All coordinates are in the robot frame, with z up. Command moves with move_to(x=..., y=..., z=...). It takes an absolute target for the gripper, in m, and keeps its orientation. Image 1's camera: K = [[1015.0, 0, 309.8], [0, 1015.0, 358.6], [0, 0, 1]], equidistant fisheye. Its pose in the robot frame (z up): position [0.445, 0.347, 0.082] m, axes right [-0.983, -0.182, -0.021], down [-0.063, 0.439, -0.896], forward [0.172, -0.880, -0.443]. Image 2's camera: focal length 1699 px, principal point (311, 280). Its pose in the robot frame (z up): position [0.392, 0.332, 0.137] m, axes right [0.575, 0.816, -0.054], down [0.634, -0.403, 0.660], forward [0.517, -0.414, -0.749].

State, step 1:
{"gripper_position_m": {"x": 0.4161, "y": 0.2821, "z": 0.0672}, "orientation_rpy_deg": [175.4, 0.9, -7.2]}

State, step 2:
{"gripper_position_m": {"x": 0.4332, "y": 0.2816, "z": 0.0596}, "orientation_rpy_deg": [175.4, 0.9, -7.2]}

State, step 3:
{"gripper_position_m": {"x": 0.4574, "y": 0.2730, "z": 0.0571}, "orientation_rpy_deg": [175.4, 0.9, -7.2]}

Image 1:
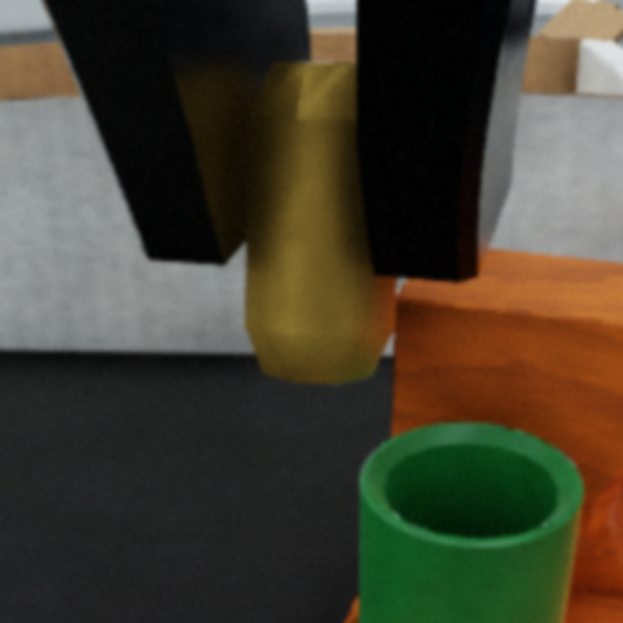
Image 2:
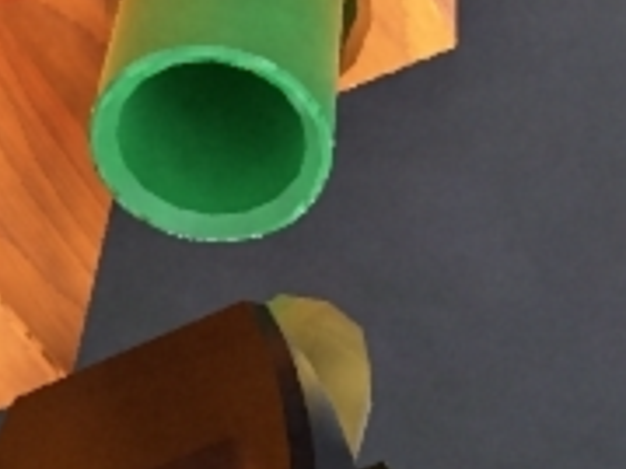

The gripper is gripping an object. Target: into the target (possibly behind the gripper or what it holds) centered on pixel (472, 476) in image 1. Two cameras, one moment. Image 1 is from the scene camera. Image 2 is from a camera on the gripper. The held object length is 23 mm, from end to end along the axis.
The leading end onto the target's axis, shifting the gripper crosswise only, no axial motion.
move_to(x=0.4451, y=0.2721, z=0.0571)
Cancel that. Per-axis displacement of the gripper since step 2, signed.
{"x": 0.0242, "y": -0.0086, "z": -0.0025}
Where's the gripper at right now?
{"x": 0.4574, "y": 0.2730, "z": 0.0571}
